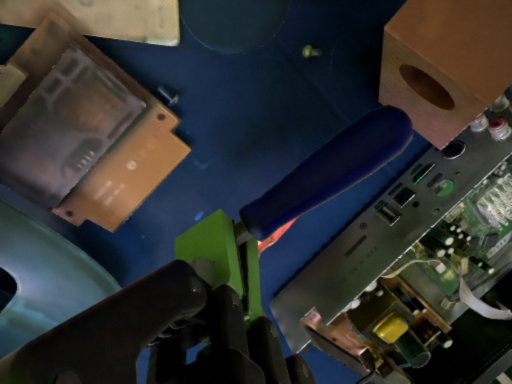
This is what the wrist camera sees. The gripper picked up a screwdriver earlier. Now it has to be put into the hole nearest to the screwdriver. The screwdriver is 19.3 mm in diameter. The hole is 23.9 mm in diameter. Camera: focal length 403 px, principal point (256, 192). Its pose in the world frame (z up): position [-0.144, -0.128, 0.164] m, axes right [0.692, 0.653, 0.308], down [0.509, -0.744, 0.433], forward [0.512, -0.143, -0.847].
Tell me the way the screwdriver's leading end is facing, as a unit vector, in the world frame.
[0.19, 0.97, 0.13]
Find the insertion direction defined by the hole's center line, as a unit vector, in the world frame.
[0.00, 1.00, 0.00]
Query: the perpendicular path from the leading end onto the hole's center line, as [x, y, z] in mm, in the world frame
[-1.5, 0.0, -1.0]
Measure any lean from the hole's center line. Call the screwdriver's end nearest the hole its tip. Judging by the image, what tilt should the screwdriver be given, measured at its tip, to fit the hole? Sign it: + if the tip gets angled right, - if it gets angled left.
-13°
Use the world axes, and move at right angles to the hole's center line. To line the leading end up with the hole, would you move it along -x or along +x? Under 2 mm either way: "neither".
neither
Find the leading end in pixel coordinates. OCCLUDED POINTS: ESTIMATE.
(406, 117)
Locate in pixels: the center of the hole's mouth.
(426, 87)
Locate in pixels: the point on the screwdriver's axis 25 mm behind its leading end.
(347, 158)
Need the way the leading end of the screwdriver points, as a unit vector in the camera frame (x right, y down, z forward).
[0.81, -0.57, -0.15]
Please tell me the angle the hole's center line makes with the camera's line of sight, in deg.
73
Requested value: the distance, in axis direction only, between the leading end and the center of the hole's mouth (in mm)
12.0
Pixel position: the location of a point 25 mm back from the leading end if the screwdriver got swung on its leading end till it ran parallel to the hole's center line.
(357, 170)
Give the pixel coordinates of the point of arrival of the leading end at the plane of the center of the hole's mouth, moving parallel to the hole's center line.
(430, 91)
